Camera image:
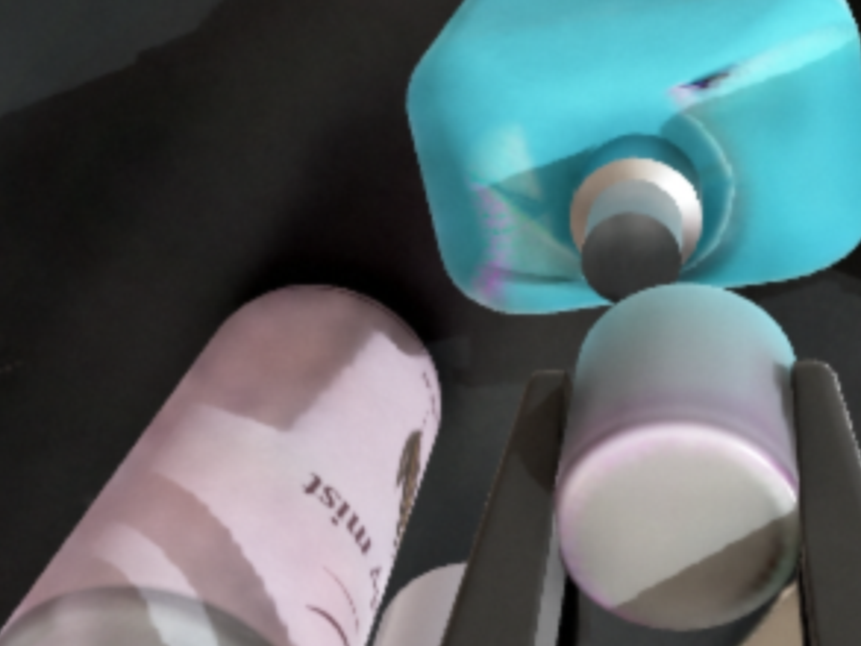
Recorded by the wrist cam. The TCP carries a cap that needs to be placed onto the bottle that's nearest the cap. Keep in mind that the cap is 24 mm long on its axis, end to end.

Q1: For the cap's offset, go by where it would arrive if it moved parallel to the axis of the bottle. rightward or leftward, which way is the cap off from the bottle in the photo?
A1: rightward
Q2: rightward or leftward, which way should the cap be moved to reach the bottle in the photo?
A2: leftward
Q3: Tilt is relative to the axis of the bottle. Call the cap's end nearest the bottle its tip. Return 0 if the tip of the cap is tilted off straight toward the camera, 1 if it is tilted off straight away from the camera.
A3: 0
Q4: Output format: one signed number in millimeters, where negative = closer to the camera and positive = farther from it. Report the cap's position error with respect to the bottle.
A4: 9
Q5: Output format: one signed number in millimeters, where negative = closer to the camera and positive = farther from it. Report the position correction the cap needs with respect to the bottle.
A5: -9
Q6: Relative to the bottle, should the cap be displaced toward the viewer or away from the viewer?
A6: Toward the viewer
